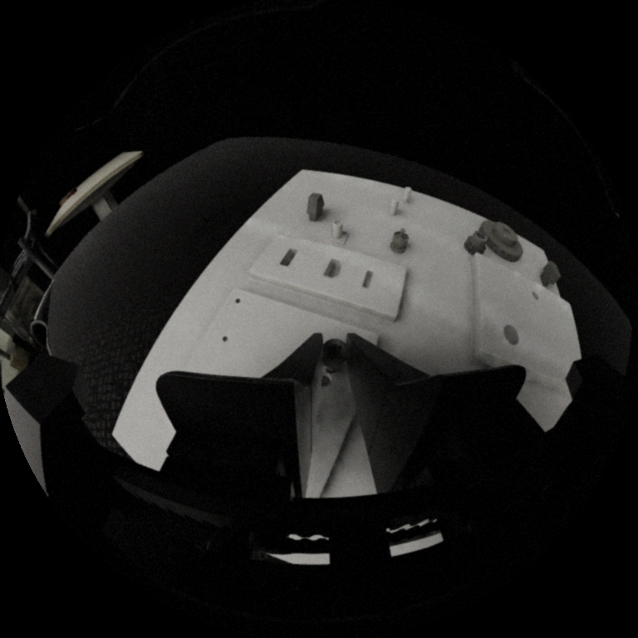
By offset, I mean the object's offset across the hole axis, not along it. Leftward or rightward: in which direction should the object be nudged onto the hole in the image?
Leftward
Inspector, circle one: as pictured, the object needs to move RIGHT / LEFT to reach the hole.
Left
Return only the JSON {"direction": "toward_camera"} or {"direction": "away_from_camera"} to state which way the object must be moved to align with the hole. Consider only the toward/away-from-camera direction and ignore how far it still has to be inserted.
{"direction": "toward_camera"}
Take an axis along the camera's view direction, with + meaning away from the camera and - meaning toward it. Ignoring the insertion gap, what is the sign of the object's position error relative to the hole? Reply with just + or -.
+
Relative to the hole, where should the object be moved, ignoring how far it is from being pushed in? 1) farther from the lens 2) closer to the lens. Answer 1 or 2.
2
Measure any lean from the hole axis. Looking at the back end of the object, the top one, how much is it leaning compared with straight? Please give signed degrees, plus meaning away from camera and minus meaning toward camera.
-2°
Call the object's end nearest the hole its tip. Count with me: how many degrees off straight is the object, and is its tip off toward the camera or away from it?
2 degrees, away from the camera.
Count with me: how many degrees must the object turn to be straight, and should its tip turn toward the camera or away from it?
2 degrees, toward the camera.
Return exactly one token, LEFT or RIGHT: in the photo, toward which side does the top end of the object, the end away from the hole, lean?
RIGHT
